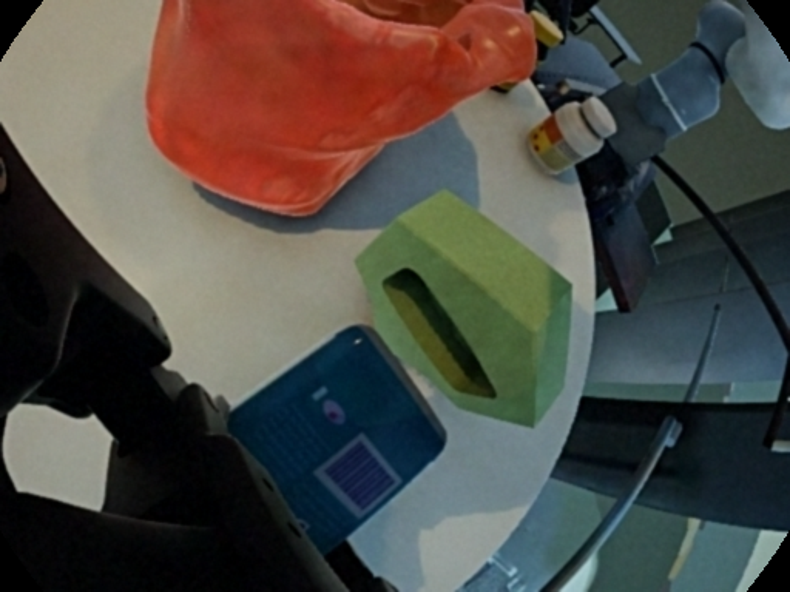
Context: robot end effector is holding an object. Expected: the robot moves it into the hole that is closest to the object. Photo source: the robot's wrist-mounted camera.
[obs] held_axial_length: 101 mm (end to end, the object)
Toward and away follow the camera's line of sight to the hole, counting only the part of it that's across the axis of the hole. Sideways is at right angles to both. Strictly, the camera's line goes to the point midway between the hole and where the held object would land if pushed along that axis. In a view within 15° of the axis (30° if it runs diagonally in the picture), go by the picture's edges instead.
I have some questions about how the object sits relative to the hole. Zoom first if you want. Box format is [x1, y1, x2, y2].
[230, 170, 600, 540]
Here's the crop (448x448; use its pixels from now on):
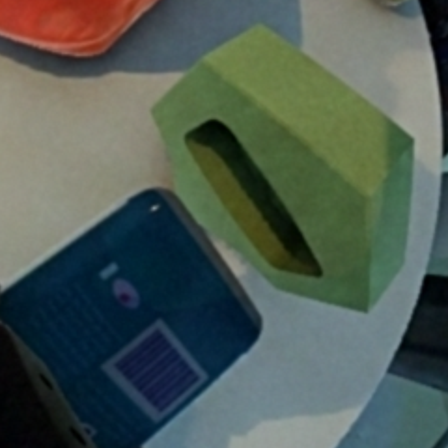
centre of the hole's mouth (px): (249, 205)
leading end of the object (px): (202, 257)
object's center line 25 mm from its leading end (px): (142, 308)
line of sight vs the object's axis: 71.9 deg
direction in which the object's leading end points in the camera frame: [0.72, -0.52, 0.46]
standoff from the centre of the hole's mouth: 25.4 mm
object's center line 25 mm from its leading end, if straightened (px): (141, 308)
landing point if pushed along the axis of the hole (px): (257, 208)
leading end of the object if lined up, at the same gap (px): (195, 252)

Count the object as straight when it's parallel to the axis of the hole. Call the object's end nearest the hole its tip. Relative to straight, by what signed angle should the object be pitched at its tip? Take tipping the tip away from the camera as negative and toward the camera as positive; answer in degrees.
+5.0°

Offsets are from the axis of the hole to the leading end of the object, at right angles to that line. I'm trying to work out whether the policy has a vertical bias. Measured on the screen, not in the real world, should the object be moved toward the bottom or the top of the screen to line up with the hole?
Top

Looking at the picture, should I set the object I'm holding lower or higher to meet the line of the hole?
higher
